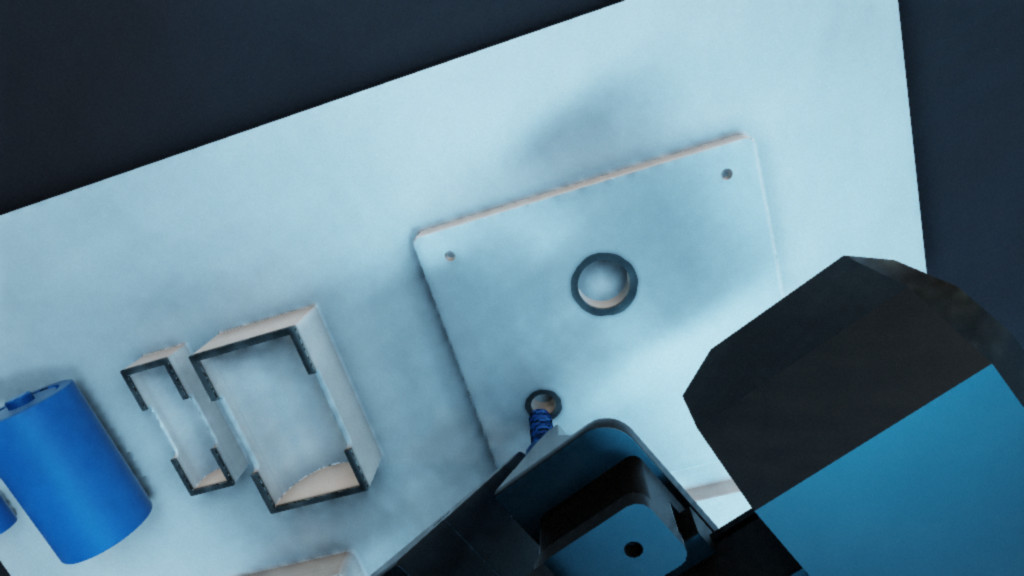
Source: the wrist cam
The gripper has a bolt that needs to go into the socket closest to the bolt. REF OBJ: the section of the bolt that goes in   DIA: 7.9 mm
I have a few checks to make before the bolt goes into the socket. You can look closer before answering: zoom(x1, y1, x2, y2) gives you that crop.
zoom(480, 360, 580, 460)
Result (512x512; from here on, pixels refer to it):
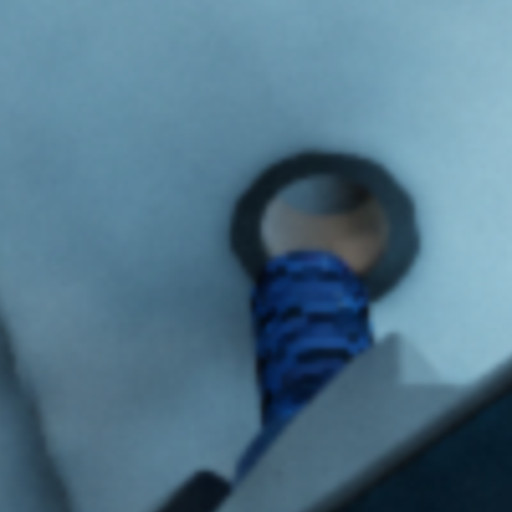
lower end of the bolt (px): (308, 297)
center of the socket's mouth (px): (325, 232)
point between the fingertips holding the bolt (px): (337, 445)
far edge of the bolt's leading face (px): (308, 347)
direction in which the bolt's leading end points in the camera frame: [-0.03, -0.38, 0.93]
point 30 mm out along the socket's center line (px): (327, 486)
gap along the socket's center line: 5.7 mm
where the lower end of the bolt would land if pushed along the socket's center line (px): (308, 254)
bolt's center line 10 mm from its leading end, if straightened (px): (308, 379)

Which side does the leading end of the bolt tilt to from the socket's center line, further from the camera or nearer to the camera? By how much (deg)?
3 degrees nearer

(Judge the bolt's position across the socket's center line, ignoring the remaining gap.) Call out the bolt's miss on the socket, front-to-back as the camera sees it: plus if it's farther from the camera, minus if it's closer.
+1.7 mm

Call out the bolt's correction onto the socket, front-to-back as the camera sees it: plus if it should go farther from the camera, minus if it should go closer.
-1.7 mm
